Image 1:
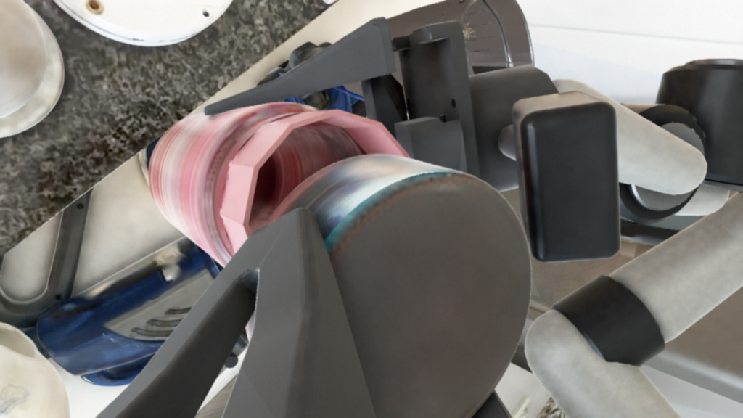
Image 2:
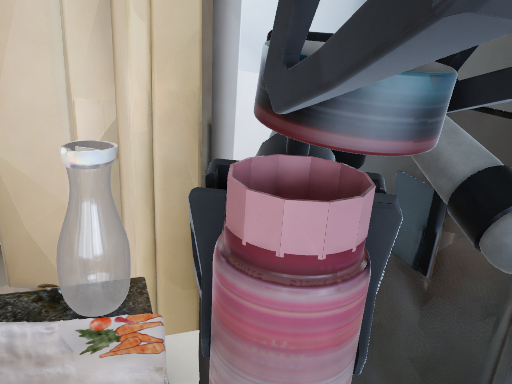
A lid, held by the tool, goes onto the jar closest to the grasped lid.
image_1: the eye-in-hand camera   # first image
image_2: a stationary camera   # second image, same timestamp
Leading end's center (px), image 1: (367, 281)
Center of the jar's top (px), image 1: (342, 211)
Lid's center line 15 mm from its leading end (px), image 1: (400, 304)
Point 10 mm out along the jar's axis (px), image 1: (360, 216)
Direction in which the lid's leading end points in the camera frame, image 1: [-0.50, -0.22, 0.84]
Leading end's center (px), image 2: (342, 126)
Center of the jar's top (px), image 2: (299, 173)
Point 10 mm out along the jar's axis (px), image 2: (302, 149)
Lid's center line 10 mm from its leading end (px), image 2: (348, 98)
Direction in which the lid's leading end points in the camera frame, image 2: [-0.13, 0.90, 0.41]
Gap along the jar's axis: 22 mm
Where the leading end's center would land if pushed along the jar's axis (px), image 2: (334, 183)
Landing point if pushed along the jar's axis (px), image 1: (326, 261)

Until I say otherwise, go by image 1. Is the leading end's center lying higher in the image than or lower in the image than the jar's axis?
Lower

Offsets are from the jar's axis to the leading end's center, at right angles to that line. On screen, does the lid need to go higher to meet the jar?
Yes

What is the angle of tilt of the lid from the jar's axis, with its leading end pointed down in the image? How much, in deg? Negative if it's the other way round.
-5

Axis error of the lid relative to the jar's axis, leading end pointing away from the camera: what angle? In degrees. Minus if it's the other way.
1

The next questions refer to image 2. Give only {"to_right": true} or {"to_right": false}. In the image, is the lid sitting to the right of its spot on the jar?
{"to_right": true}

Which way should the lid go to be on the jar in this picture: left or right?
left

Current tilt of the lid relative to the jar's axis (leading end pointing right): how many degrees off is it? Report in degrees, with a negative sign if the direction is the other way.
-4

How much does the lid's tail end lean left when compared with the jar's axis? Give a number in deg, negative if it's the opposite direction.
-4
